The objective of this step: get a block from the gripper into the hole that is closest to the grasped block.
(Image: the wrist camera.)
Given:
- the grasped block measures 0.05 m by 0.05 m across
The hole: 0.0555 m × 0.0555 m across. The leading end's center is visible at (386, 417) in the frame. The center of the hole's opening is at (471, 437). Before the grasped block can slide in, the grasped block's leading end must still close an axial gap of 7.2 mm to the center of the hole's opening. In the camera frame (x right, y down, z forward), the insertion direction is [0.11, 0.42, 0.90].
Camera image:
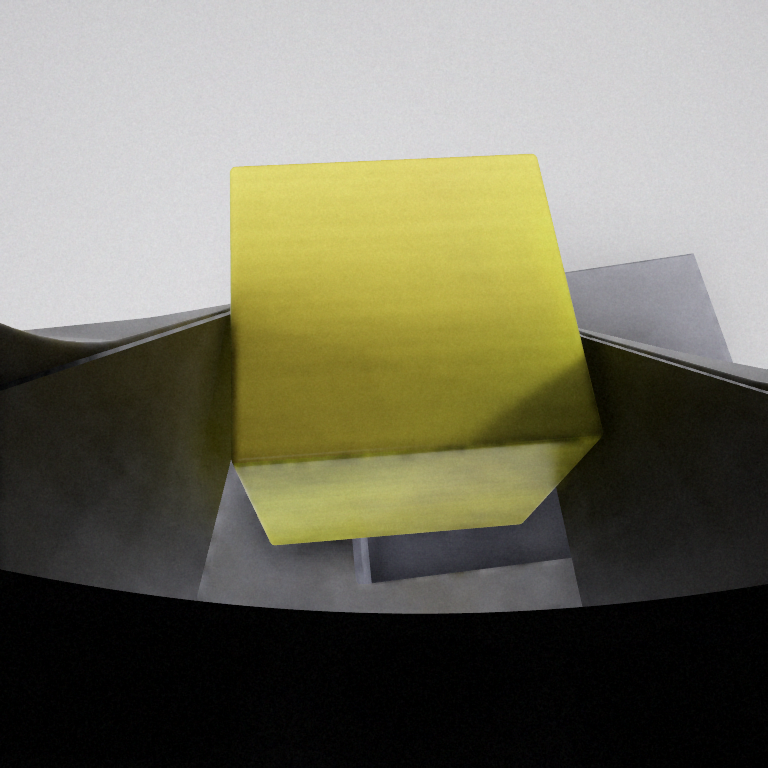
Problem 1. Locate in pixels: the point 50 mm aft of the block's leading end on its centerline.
(402, 289)

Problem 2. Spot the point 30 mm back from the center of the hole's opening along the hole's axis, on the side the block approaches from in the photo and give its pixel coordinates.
(472, 378)

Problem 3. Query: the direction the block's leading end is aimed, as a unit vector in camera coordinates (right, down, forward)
[-0.04, 0.42, 0.91]

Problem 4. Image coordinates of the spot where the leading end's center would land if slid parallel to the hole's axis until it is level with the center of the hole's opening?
(389, 430)

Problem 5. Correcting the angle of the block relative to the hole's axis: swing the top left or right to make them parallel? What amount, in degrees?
left, 9°

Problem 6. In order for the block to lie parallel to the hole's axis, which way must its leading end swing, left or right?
right

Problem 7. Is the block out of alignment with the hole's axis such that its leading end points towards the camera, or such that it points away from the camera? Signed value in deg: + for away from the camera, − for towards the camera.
1

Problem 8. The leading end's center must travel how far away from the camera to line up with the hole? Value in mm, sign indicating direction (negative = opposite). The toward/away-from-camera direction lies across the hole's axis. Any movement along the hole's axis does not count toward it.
-4

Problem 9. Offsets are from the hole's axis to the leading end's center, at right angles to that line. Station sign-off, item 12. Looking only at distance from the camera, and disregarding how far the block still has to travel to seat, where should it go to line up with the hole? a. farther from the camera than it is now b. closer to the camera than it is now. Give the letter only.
b

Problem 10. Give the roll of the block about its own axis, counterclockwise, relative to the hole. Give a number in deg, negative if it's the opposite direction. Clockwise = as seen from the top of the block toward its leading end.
-1
